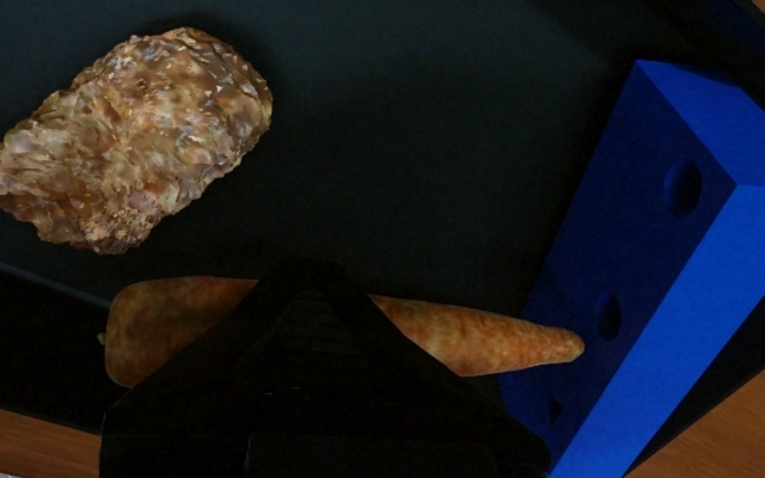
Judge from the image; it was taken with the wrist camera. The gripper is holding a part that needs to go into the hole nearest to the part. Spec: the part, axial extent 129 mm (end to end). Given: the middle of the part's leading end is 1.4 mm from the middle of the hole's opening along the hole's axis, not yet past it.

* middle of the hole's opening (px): (607, 315)
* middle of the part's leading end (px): (583, 345)
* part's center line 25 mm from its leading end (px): (504, 344)
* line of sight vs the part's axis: 56.1°
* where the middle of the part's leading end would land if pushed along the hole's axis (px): (587, 346)
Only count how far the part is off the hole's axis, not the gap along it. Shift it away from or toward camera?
Toward
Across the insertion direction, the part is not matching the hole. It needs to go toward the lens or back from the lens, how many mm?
Toward the lens, 11.2 mm.
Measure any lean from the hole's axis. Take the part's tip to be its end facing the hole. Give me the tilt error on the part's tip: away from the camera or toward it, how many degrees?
Away from the camera, 5.8°
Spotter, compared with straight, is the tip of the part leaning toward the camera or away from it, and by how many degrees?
Away from the camera, 5.8°
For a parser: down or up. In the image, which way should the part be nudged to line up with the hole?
up
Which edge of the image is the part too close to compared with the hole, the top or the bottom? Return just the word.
bottom
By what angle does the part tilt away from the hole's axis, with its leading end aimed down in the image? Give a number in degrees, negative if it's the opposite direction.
0.6
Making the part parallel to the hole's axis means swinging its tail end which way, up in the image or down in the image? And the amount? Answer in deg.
down, 0.6°
